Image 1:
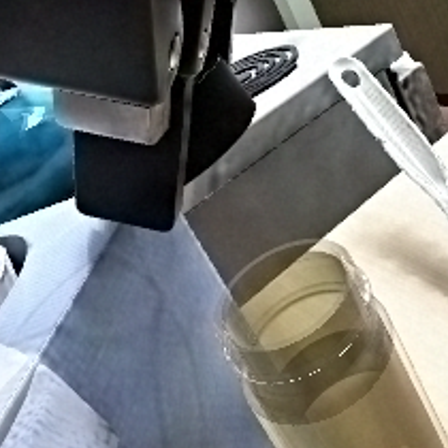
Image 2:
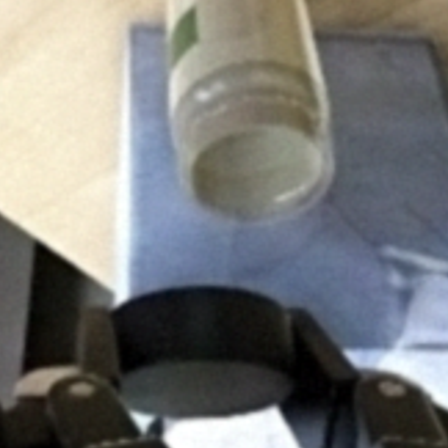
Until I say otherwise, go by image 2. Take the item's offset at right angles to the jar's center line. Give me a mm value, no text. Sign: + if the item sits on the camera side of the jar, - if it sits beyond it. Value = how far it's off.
-8.1

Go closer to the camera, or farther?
Closer.

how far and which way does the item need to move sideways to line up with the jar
17.0 mm right

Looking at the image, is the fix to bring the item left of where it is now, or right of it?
The fix is to bring it right.

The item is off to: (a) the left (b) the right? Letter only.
a

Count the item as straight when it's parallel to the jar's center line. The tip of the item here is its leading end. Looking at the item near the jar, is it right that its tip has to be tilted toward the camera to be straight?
No

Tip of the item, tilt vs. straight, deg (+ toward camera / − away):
8°

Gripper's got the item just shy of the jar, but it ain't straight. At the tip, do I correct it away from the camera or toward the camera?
Away
